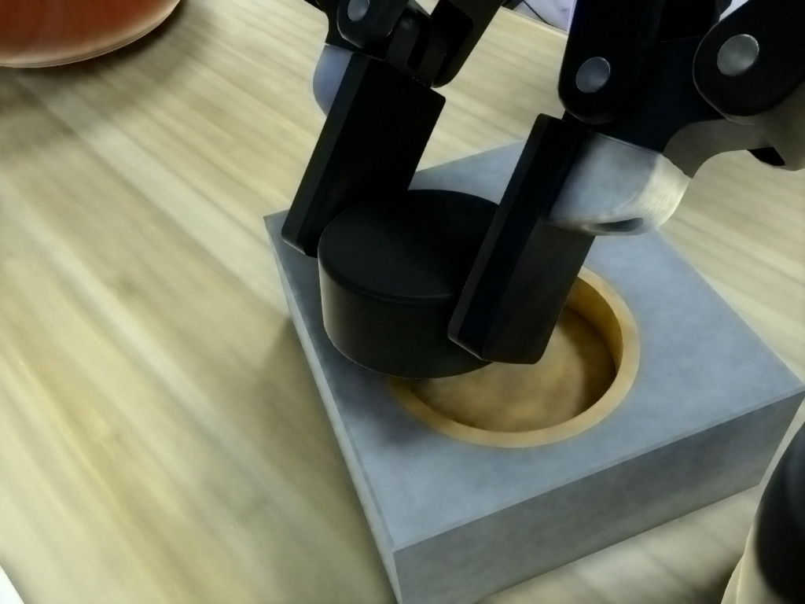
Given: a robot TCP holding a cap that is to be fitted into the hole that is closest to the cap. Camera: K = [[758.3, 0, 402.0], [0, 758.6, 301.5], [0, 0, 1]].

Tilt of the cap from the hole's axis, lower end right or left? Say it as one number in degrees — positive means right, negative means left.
-2
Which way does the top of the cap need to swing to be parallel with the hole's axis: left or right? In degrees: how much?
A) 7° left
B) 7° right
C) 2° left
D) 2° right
C
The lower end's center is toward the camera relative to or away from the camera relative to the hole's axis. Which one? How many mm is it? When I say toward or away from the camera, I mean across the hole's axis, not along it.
Away, 2.4 mm
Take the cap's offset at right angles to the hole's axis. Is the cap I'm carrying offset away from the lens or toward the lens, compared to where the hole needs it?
It's offset away from the lens.
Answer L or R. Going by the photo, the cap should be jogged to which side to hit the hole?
R
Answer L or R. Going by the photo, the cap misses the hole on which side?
L
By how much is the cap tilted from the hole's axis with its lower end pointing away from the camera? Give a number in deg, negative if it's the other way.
-10
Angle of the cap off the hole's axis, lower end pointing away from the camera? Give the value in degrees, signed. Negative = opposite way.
-10
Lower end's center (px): (425, 311)
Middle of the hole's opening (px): (505, 335)
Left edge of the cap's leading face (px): (324, 310)
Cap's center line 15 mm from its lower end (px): (423, 245)
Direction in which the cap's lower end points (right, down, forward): [0.03, 0.80, 0.59]
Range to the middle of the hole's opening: 14.8 cm
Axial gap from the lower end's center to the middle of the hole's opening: 5.0 mm
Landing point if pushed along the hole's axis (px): (426, 328)
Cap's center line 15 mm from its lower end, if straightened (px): (420, 254)
